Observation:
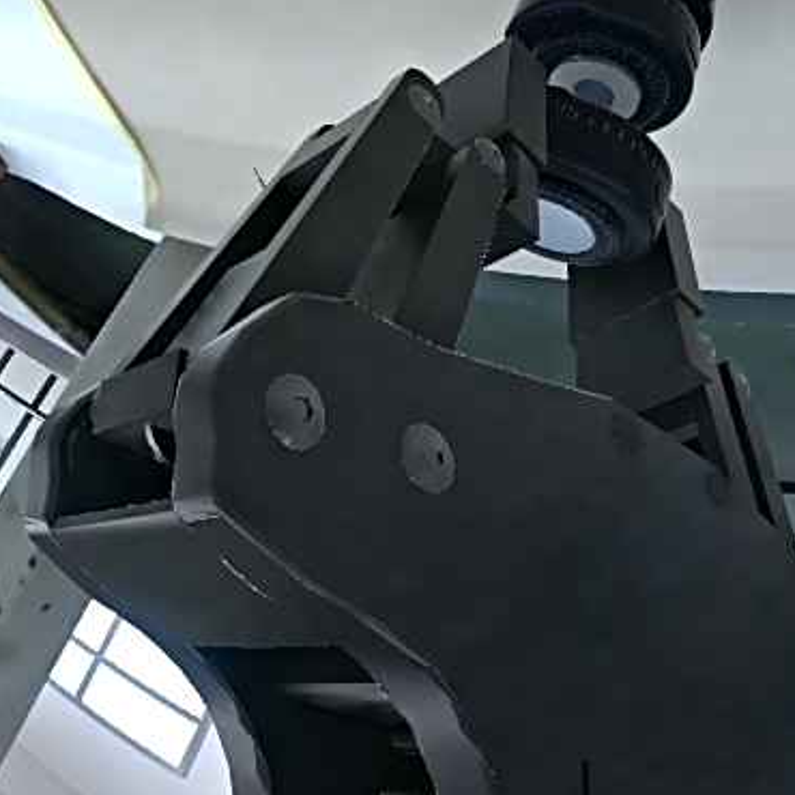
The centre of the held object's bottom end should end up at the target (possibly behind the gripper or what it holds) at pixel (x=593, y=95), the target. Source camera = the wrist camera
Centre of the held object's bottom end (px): (572, 154)
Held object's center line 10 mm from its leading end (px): (548, 209)
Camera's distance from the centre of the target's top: 12.1 cm
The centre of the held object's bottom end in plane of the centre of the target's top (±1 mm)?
No
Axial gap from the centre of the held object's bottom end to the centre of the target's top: 10.7 mm
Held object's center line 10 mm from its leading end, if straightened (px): (554, 209)
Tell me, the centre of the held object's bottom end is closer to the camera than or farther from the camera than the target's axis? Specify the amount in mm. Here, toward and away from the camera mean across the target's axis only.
Farther, 1.6 mm
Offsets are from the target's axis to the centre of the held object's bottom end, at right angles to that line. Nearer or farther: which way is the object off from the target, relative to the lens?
Farther
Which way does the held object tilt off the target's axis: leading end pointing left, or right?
Right
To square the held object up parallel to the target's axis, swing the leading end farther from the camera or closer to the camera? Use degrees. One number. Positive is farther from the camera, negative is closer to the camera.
4
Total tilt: 6°
